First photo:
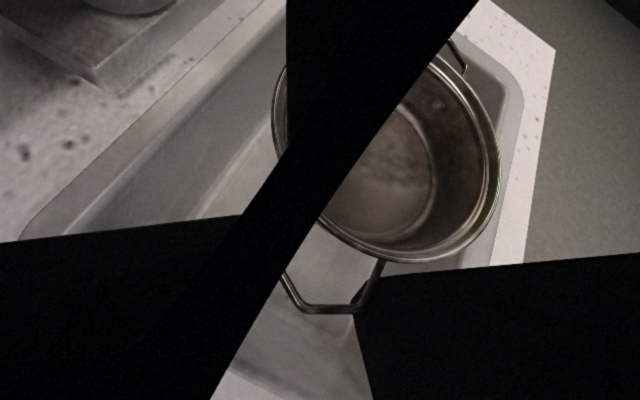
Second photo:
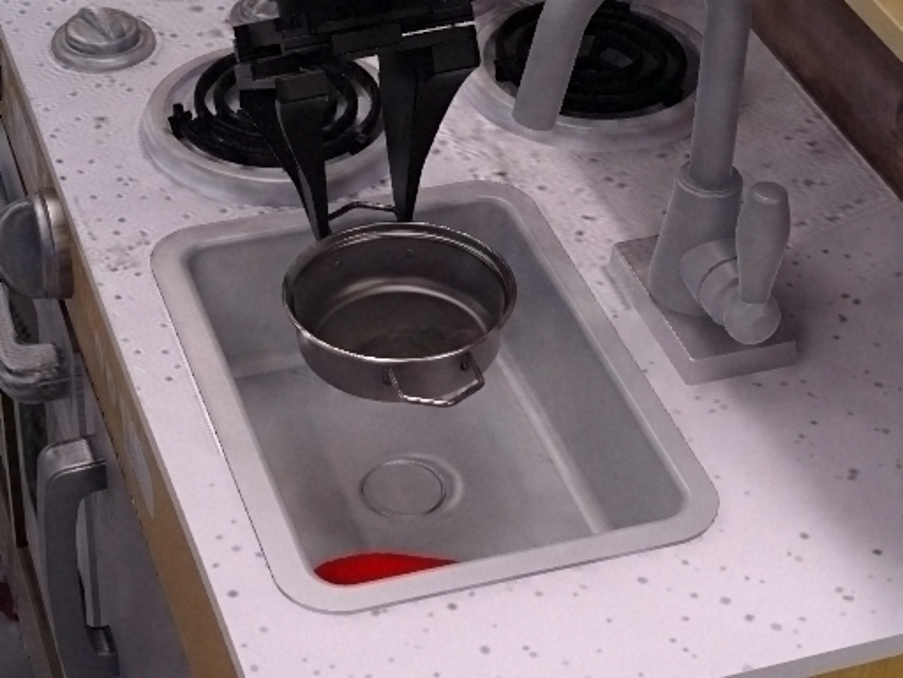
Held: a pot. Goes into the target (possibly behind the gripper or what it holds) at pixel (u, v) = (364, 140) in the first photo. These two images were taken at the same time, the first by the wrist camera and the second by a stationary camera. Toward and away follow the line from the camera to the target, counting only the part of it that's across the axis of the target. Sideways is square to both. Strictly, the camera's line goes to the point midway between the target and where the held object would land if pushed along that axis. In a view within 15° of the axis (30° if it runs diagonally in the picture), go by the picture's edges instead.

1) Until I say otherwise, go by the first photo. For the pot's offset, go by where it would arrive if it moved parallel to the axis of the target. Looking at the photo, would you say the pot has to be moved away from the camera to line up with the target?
Yes

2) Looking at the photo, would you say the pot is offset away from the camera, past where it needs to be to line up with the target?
No

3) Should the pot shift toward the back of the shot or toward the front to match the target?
Toward the back
